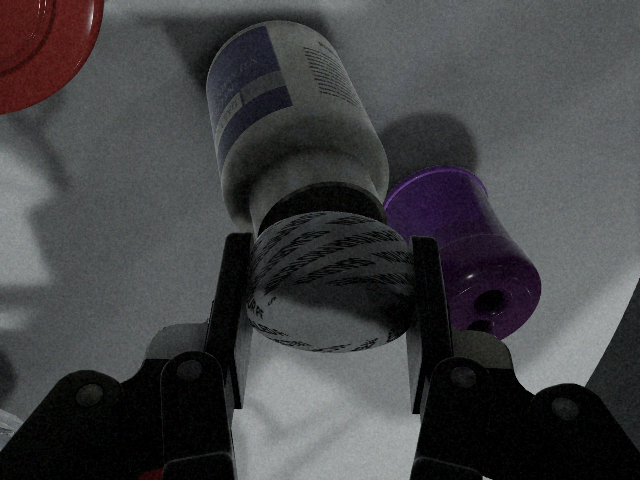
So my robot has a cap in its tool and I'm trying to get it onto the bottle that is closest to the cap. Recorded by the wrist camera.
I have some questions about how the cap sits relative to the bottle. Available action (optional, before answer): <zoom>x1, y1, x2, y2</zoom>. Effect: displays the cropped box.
<zoom>180, 100, 440, 360</zoom>
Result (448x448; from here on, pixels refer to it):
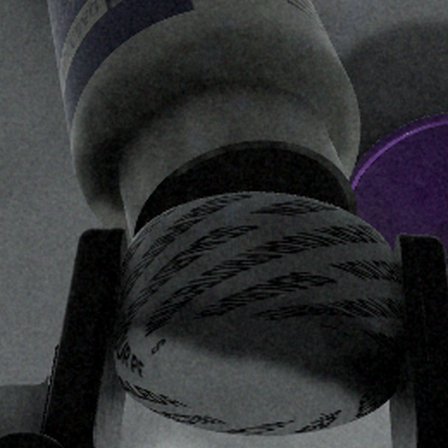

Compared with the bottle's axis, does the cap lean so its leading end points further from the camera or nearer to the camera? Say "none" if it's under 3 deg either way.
nearer

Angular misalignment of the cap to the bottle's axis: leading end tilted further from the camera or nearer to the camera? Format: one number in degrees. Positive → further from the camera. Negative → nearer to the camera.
-12

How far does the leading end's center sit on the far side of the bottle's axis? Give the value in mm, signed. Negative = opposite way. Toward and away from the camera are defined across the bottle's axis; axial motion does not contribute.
0.3

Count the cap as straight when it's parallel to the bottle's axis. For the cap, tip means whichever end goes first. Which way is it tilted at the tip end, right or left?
right
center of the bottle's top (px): (246, 234)
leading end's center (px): (260, 272)
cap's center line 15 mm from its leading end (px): (257, 365)
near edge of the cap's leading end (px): (225, 190)
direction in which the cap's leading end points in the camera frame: [0.04, -0.82, 0.57]
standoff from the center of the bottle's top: 8.3 mm
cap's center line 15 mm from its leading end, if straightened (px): (284, 346)
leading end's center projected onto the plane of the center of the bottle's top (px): (248, 235)
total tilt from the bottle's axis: 20 deg
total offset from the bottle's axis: 0.4 mm
